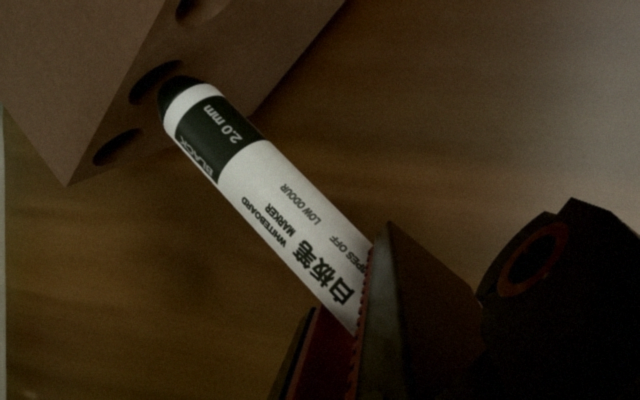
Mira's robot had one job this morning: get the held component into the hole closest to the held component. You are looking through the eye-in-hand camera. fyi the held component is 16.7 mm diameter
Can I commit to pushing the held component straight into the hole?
No. Tilt the held component's tail end 5 degrees left and 16 degrees farther from the camera, pivoting on its leading end. Move the held component 1.8 mm left. Then guide it straight in.
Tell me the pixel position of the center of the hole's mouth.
[158, 83]
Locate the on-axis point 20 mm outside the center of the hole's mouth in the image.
[204, 144]
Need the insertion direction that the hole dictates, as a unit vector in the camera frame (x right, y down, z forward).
[-0.61, -0.79, 0.07]
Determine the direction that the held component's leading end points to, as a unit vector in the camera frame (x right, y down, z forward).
[-0.67, -0.67, 0.32]
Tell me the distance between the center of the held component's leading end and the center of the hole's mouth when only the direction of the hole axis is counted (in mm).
3.9 mm
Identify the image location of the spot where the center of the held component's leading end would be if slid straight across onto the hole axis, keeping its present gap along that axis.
[167, 95]
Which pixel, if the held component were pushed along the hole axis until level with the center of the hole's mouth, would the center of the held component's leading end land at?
[163, 79]
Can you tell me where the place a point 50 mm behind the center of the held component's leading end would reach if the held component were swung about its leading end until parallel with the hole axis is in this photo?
[292, 246]
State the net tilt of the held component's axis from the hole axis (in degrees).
16 degrees
